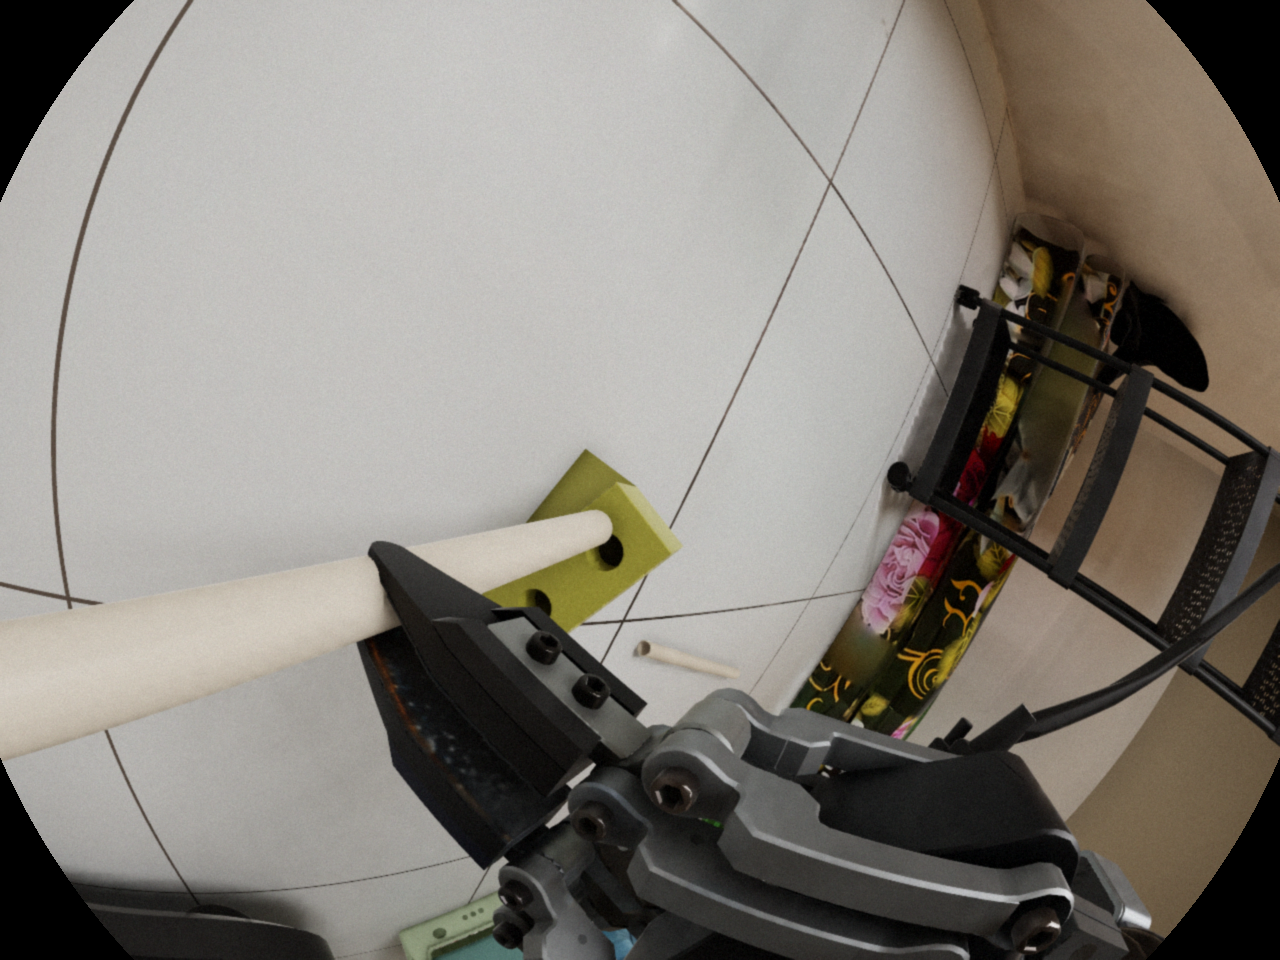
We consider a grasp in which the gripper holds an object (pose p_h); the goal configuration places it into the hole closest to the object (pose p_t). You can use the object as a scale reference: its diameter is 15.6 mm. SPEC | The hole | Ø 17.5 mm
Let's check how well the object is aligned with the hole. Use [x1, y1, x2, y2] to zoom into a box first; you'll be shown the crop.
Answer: [530, 440, 690, 600]
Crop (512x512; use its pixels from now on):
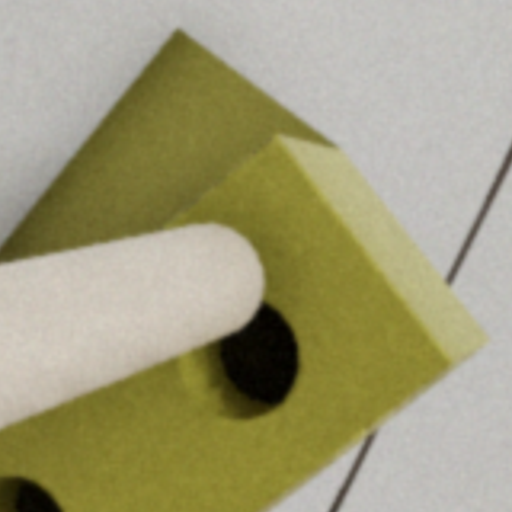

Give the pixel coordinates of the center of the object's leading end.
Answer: [209, 280]

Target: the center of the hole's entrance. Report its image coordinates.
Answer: [237, 357]

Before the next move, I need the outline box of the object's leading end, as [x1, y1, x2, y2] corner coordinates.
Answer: [157, 223, 263, 336]

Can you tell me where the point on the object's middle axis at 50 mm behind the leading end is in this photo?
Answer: [46, 330]

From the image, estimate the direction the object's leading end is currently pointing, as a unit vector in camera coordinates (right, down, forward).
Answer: [0.26, -0.02, 0.96]

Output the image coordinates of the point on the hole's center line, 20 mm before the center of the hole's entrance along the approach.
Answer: [193, 369]

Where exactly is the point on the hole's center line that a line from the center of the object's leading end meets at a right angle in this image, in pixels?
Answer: [228, 360]

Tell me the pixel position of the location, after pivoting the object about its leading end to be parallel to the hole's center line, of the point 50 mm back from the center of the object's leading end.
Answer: [69, 292]

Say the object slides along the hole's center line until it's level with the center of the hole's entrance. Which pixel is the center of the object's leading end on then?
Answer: [219, 279]

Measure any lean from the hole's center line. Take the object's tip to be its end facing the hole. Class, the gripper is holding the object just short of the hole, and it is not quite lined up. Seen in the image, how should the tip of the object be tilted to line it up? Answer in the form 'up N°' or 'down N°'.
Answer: down 4°

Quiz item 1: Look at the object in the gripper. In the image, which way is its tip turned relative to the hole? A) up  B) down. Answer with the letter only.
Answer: A

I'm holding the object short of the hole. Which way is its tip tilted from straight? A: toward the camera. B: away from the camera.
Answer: A

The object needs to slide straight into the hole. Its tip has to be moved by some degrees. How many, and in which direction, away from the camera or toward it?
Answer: 4 degrees, away from the camera.
